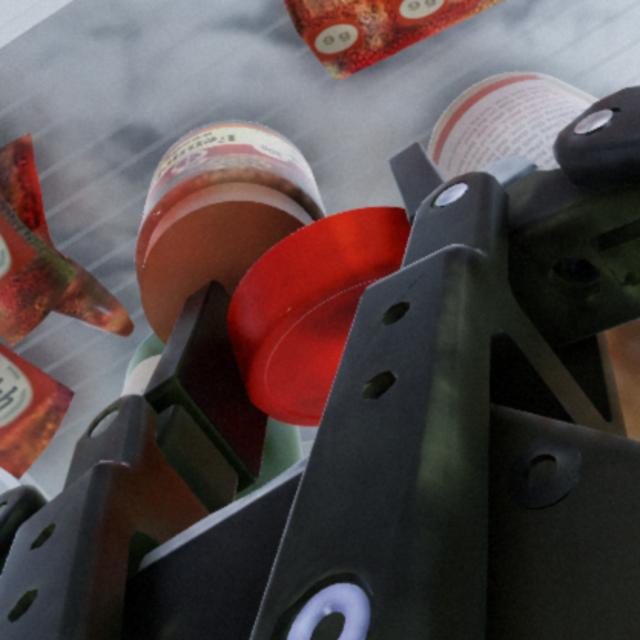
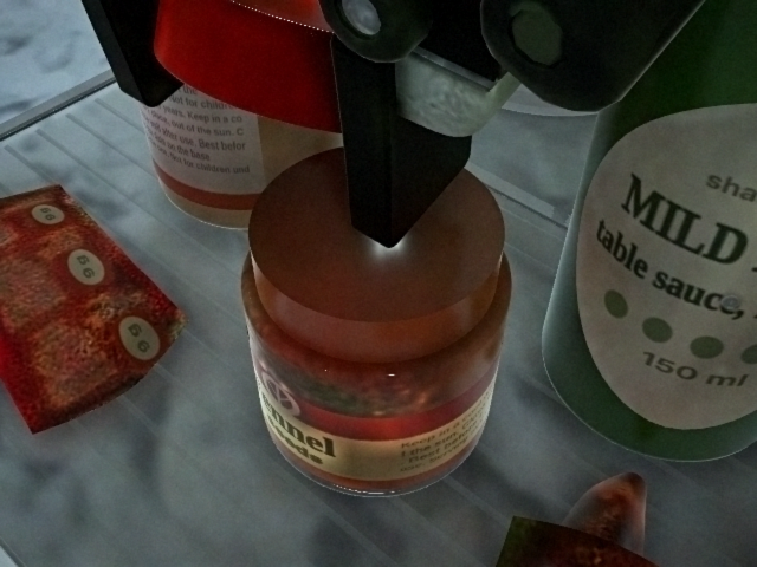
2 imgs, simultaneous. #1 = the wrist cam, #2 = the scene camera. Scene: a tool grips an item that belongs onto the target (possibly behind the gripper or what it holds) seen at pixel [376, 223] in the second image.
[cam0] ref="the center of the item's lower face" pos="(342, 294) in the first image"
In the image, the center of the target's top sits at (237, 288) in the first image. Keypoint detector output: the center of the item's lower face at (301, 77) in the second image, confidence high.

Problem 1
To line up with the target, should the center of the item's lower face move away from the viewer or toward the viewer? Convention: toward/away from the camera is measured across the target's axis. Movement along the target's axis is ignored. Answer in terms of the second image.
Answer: toward
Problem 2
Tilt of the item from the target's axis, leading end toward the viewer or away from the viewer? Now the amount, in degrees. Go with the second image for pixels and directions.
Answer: toward, 17°
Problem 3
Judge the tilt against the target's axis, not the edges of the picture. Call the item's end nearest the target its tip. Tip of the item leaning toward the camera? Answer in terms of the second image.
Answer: Yes
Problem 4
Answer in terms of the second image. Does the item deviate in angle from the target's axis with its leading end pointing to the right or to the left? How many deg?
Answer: left, 15°
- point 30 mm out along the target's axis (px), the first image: (241, 382)
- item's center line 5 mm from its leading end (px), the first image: (352, 316)
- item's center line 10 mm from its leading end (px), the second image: (315, 12)
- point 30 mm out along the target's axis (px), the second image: (377, 51)
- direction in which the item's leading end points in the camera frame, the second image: [-0.25, 0.84, 0.49]
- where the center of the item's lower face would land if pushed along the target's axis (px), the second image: (307, 154)
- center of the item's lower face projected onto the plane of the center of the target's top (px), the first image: (330, 256)
